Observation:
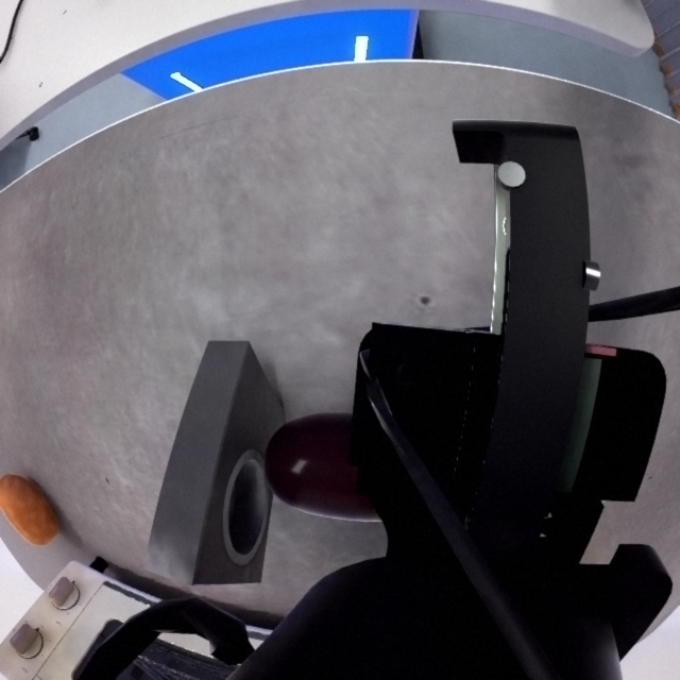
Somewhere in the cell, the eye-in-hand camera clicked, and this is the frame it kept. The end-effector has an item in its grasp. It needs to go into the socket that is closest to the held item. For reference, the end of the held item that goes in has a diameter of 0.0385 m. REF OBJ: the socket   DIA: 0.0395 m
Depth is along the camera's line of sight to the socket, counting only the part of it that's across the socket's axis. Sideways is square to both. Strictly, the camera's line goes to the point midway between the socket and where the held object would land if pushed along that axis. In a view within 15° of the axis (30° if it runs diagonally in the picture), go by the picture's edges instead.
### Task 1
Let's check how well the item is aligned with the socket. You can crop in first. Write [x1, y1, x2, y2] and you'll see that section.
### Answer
[80, 310, 450, 680]
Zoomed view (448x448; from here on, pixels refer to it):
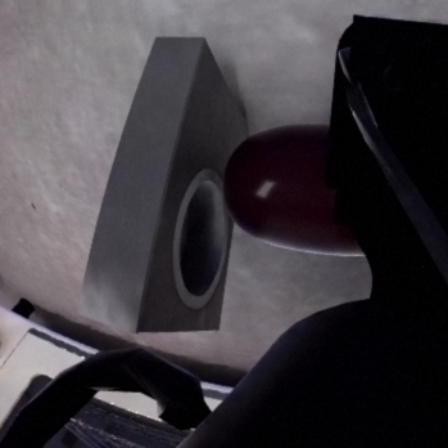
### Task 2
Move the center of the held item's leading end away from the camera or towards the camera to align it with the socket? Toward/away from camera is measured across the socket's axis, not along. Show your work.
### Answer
Leading end at (226, 177), socket at (204, 239)
Gap along the axis ≈ 4.1 mm
Pushed straight in, it lands at (214, 176)
Its miss has a component of 4.1 px away from the camera
Scale that way ≈ 1.04 px/mm
Offset = 4.1 / 1.04 = 3.9 mm
=> Towards
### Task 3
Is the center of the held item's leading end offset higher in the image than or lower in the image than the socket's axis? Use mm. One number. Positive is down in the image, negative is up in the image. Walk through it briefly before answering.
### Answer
Leading end at (226, 177), socket at (204, 239)
Gap along the axis ≈ 4.1 mm
Pushed straight in, it lands at (214, 176)
Its miss has a component of 63.7 px up in the image
Scale that way ≈ 2.92 px/mm
Offset = 63.7 / 2.92 = 21.8 mm
=> -21.8
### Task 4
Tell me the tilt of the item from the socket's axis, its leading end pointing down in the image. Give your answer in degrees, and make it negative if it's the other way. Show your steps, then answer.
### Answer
Leading end at (226, 177)
30 mm back along its center line: (313, 190)
If it were straight, that would be at (314, 183)
The difference has a component of 6.9 px down in the image
At about 3.01 px/mm, that's 6.9 / 3.01 = 2.3 mm
Its tail end leans asin(2.3 / 30) = 4° that way, so its leading end points up in the image
=> -4
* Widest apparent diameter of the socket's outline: 116 px
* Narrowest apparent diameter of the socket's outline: 43 px
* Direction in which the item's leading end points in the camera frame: [-0.99, -0.08, 0.14]
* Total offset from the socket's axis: 22.2 mm
